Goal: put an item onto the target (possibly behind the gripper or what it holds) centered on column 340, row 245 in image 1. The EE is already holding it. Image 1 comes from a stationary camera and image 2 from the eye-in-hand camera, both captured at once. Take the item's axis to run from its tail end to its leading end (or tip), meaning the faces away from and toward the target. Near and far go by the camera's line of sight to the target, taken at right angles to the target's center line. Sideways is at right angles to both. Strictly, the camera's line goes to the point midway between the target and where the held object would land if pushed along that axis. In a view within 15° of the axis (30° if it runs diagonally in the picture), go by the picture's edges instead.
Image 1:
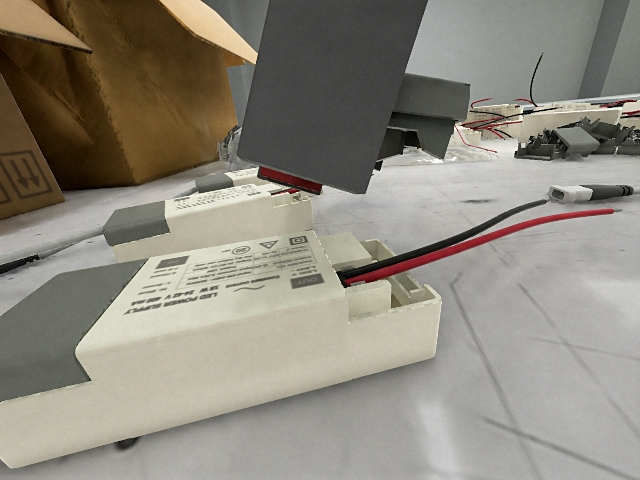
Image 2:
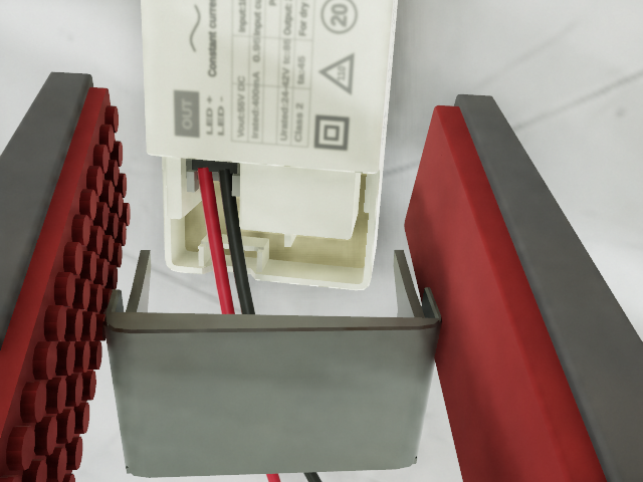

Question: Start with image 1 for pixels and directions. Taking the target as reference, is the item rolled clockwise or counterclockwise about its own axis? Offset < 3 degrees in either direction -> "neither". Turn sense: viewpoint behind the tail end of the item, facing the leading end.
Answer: neither
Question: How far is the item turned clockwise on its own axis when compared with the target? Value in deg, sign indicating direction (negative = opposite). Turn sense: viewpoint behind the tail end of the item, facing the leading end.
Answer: 1
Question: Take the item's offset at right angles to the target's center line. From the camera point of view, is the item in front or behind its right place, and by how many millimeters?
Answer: Behind, 4.1 mm
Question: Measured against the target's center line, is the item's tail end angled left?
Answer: no
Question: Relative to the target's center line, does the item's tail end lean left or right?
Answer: right
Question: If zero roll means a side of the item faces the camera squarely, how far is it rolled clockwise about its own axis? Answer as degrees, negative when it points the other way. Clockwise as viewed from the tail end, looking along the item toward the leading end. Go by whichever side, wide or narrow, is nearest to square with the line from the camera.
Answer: -22
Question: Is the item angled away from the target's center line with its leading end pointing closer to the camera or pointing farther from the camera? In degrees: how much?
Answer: closer, 16 degrees
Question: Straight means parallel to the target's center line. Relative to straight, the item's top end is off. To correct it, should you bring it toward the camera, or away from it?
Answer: toward
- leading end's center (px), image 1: (369, 165)
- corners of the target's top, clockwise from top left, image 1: (314, 237), (350, 231), (373, 256), (329, 264)
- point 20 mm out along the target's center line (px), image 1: (336, 182)
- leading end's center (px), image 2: (273, 313)
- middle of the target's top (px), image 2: (296, 200)
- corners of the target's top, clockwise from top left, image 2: (239, 159), (356, 168), (352, 240), (239, 231)
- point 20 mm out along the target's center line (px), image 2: (273, 239)
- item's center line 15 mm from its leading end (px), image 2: (276, 387)
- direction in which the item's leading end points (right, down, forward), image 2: [-0.08, -0.53, 0.85]
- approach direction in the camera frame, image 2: [0.13, -0.33, 0.93]
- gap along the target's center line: 23.1 mm
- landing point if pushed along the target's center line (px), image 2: (299, 256)
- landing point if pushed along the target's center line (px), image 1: (370, 239)
